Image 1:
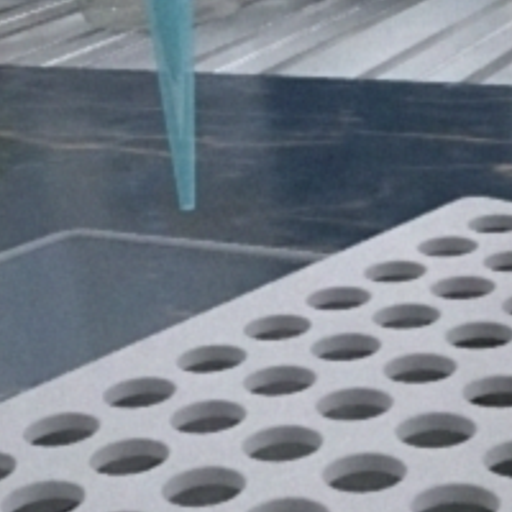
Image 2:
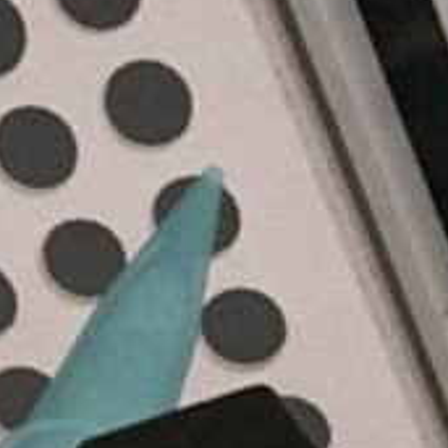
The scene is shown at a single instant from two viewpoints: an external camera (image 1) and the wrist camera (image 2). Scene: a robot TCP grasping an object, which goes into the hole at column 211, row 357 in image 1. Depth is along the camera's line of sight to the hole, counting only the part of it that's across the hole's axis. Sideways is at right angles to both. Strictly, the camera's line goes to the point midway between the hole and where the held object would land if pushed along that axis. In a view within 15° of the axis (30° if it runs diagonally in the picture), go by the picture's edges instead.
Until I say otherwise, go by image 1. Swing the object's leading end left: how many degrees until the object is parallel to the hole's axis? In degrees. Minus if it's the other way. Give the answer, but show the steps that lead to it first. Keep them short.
Leading end at [187, 207]
20 mm back along its center line: [171, 30]
If it were straight, that would be at [167, 31]
The difference has a component of 3.9 px right
At about 9.32 px/mm, that's 3.9 / 9.32 = 0.4 mm
Its rear end leans asin(0.4 / 20) = 1° that way, so its leading end points left
Answer: -1
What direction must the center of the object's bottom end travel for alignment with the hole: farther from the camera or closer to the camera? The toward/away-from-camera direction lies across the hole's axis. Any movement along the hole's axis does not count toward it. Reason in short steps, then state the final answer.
Image 1: leading end at [187, 207], hole at [211, 357]
Image 2: leading end at [213, 175], hole at [146, 106]
Let g be the gap along the axis, d the offset away from image 1's camera, and s the offset to the right in image 1
s ≈ -0.7 mm
In image 1 it looks 17.0 mm out along the axis: 0.92 g + 0.39 d = 17.0
In image 2 it looks 7.1 mm across the axis (right is positive): 0.95 d + 0.3 s = 7.1
Solving: g = 15.2 mm, d = 7.7 mm
Answer: Closer
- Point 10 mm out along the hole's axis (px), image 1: [201, 273]
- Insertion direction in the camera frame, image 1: [0.08, 0.94, 0.34]
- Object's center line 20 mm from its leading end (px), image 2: [173, 262]
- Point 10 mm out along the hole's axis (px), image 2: [125, 134]
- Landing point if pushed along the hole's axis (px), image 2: [236, 128]
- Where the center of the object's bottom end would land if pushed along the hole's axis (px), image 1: [201, 332]
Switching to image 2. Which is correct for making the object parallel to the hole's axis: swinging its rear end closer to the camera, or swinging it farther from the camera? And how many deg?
1° closer
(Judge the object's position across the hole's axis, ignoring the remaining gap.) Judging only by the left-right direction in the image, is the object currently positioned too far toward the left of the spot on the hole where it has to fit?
No
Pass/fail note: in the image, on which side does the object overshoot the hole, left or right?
Right
